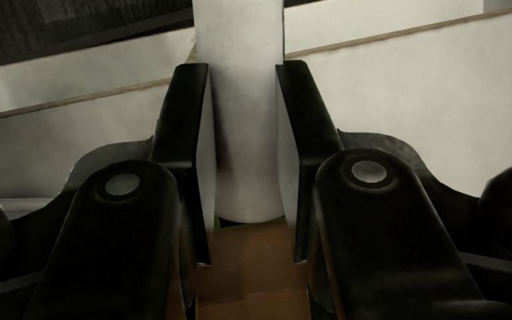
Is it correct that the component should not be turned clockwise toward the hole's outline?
Yes

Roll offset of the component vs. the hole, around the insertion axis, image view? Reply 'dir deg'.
cw 10

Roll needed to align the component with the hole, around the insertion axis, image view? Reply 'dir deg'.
ccw 10

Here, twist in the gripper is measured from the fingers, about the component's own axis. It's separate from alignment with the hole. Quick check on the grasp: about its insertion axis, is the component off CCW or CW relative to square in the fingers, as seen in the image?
CW

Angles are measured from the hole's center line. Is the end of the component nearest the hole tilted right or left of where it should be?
left

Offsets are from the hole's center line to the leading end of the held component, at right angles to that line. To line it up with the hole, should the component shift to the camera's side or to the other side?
the other side

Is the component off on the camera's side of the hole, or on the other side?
the camera's side
